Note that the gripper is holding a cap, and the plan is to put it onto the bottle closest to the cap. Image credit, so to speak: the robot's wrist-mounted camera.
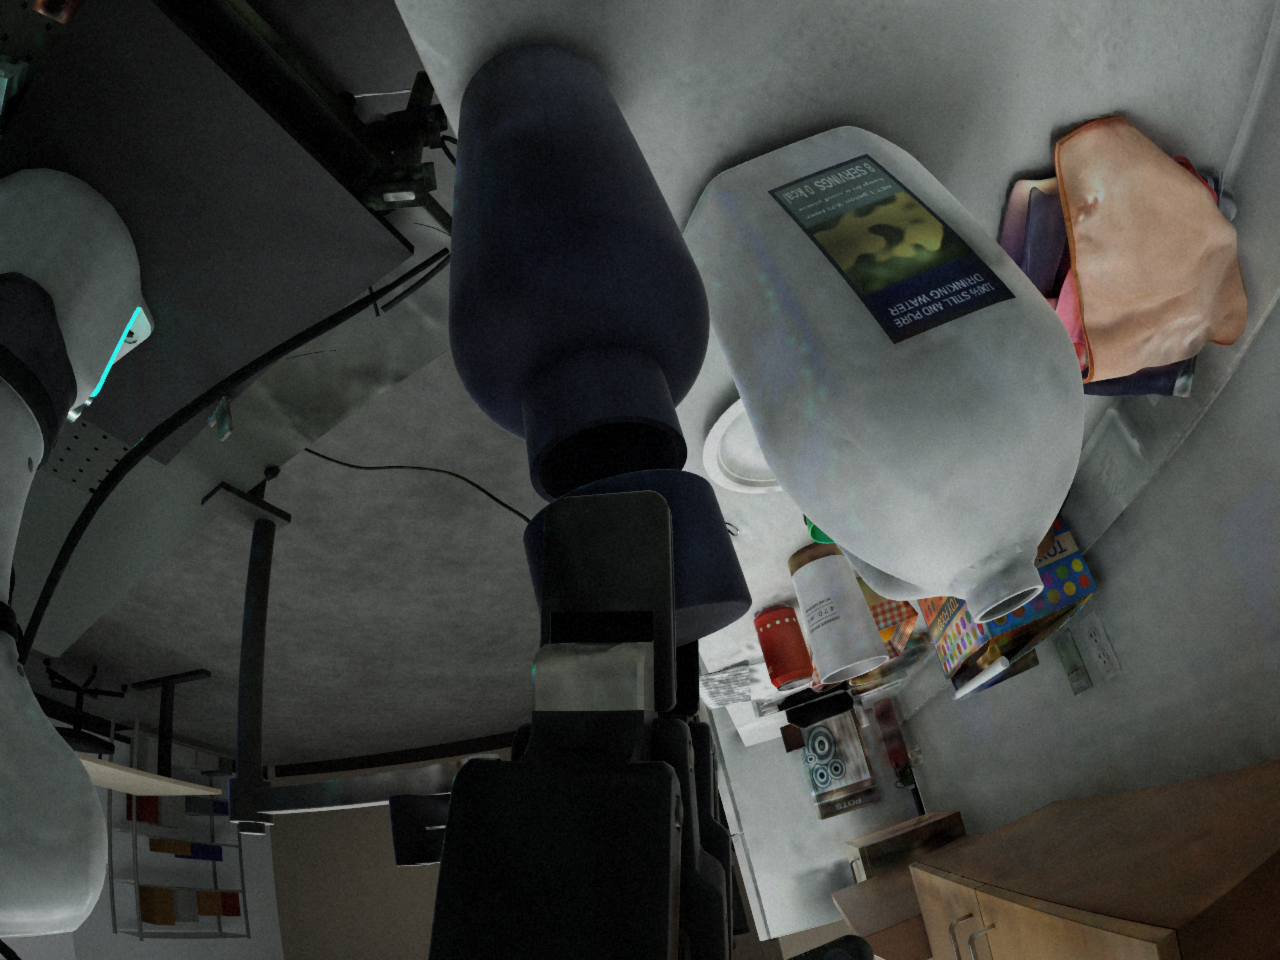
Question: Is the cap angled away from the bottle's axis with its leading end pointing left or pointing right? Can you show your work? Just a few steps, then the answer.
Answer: Leading end at (618, 517)
10 mm back along its center line: (630, 559)
If it were straight, that would be at (627, 557)
The difference has a component of 2.7 px right
At about 4.8 px/mm, that's 2.7 / 4.8 = 0.6 mm
Its rear end leans asin(0.6 / 10) = 3° that way, so its leading end points left
Final answer: Left

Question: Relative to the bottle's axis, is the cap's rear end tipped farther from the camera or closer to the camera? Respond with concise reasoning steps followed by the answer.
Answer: If it were straight, the cap would be seen about 60° from end-on
It's seen about 68° from end-on
Its rear end leans 68 - 60 = 8° farther from the camera, so its leading end points closer to the camera
Final answer: Farther

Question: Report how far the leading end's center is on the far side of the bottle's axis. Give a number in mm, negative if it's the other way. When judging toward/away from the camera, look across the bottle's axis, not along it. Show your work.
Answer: Leading end at (618, 517), bottle at (609, 468)
Gap along the axis ≈ 13.2 mm
Pushed straight on, it lands at (608, 467)
Its miss has a component of 0.9 px closer to the camera
Scale that way ≈ 2.5 px/mm
Offset = 0.9 / 2.5 = 0.4 mm
Final answer: -0.4
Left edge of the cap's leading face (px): (524, 542)
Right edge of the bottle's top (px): (688, 451)
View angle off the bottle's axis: 55°
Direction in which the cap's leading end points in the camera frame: [-0.27, -0.87, 0.42]
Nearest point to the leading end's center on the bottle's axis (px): (620, 517)
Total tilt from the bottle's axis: 8°
